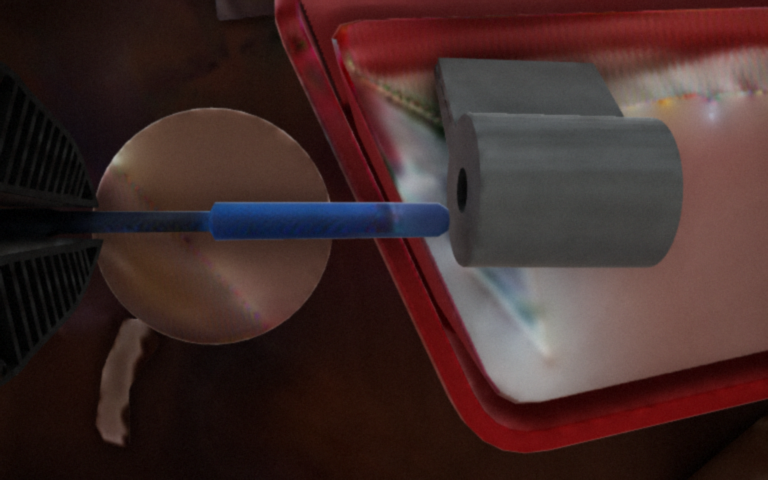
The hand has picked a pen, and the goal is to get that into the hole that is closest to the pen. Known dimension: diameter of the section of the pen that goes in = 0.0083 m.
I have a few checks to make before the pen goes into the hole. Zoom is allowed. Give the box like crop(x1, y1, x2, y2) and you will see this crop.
crop(300, 110, 510, 320)
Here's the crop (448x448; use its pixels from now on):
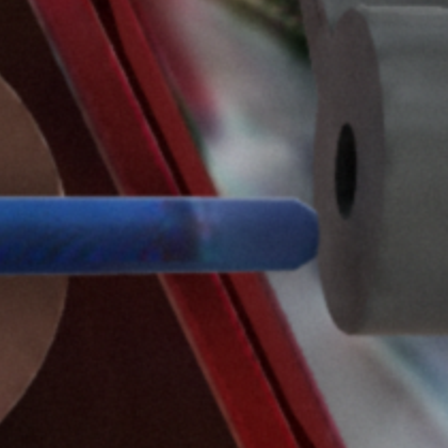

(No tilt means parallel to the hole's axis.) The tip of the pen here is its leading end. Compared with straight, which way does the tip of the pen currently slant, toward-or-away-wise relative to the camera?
Toward the camera

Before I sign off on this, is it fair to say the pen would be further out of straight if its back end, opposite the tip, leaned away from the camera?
Yes

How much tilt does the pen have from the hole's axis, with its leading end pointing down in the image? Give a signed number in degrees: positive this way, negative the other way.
-1

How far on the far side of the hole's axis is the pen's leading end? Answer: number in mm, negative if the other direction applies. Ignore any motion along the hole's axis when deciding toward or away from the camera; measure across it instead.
-5.6

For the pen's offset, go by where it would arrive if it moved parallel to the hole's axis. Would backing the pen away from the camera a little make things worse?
No

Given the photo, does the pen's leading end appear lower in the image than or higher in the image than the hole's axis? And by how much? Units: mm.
lower, 7.0 mm

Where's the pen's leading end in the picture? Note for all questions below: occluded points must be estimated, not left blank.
[316, 234]

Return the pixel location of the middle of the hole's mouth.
[345, 171]

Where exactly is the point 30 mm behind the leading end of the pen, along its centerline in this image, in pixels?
[38, 236]

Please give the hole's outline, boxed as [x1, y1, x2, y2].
[335, 122, 356, 219]

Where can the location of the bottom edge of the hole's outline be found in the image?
[344, 220]

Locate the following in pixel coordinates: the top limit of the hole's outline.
[346, 122]

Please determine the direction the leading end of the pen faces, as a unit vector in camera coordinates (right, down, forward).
[1.00, -0.01, 0.04]

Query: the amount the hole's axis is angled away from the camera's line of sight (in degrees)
77 degrees

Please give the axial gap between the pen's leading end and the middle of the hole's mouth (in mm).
4.4 mm

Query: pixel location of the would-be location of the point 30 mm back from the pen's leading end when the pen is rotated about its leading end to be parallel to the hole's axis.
[38, 231]

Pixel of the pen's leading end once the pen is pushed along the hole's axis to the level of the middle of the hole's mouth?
[355, 234]
